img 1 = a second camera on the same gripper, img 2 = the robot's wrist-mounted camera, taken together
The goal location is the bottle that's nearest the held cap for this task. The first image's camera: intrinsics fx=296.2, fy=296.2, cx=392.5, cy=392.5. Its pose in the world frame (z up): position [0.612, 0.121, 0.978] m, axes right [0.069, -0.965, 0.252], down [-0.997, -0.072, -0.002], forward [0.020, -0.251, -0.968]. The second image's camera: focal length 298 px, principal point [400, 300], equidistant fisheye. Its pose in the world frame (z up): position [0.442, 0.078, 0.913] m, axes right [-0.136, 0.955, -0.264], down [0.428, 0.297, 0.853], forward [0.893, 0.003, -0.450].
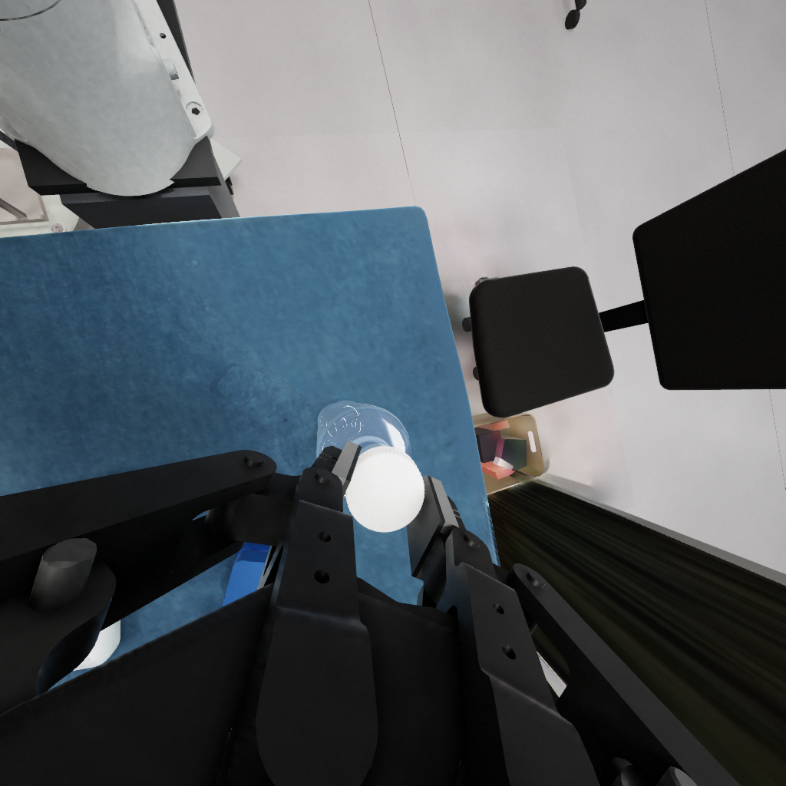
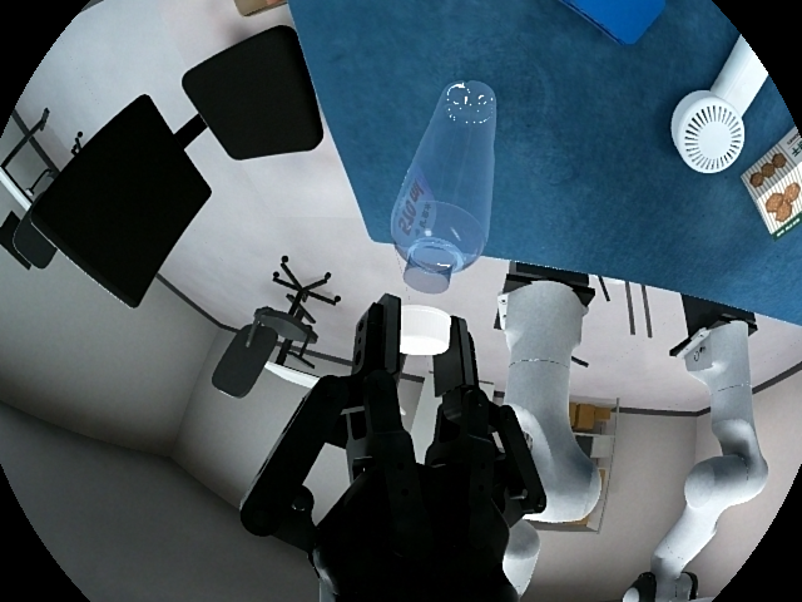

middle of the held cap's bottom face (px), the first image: [383, 482]
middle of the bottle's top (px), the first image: [368, 464]
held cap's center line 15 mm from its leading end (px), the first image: [385, 492]
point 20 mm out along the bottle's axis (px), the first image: [375, 474]
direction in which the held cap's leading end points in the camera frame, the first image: [-0.08, 0.05, 1.00]
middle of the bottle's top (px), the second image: [434, 261]
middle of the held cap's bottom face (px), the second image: [418, 318]
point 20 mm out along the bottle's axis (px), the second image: [426, 291]
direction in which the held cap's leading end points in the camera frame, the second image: [0.10, -0.91, 0.41]
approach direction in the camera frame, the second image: [0.26, -0.85, 0.45]
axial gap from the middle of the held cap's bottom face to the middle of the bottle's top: 35 mm
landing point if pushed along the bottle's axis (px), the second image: [433, 261]
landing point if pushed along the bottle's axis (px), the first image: [369, 464]
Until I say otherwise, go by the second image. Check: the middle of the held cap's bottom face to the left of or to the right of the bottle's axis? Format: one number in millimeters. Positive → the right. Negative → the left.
0
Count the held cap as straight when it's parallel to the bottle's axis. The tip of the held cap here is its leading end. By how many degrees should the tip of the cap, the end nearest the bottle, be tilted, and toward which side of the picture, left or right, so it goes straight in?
10° to the right
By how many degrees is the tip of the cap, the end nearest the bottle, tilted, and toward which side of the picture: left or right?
10° to the left
